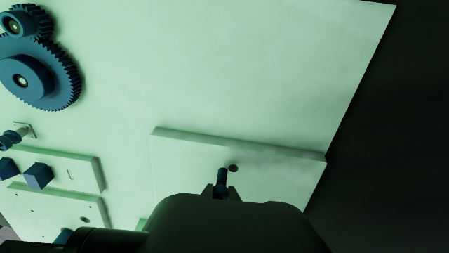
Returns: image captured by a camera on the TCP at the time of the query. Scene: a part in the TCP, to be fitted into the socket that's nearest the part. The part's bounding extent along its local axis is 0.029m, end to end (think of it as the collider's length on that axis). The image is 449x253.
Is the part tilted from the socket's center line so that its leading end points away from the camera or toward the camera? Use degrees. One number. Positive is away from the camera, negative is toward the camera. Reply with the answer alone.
-3
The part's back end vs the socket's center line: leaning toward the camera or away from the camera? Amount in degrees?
away, 3°
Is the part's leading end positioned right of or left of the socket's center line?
left
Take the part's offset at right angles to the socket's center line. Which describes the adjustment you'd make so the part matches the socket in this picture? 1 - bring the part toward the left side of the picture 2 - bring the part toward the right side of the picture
2
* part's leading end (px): (223, 170)
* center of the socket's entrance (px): (233, 168)
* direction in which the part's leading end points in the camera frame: [0.10, -0.58, 0.81]
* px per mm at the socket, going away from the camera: 0.8
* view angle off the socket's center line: 44°
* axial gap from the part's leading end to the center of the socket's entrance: 4.0 mm
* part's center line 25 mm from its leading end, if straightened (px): (219, 193)
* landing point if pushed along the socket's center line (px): (223, 167)
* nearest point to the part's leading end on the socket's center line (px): (233, 171)
